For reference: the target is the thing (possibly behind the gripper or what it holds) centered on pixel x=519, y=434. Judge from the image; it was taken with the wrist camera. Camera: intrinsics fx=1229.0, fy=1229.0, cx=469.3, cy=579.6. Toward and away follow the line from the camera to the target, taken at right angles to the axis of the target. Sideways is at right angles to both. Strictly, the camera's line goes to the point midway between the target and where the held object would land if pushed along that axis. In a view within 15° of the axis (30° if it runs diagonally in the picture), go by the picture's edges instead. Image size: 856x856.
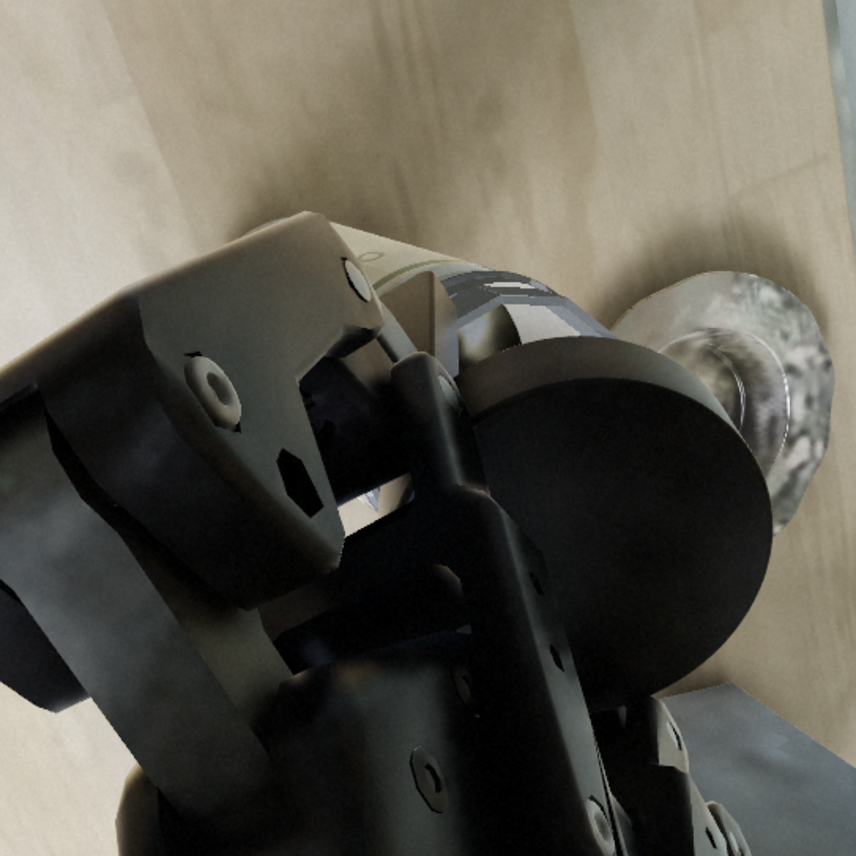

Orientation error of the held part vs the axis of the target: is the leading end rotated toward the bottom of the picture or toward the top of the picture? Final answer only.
up

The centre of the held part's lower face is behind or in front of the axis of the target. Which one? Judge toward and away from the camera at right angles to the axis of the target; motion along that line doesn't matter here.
in front

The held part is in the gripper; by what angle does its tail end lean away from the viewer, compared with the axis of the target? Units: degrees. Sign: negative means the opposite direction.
-11
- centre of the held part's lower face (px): (562, 510)
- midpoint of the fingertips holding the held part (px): (472, 445)
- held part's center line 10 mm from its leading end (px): (575, 548)
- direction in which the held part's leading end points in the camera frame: [-0.11, -0.54, 0.83]
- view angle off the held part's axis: 31°
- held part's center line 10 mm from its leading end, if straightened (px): (601, 532)
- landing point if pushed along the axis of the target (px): (470, 457)
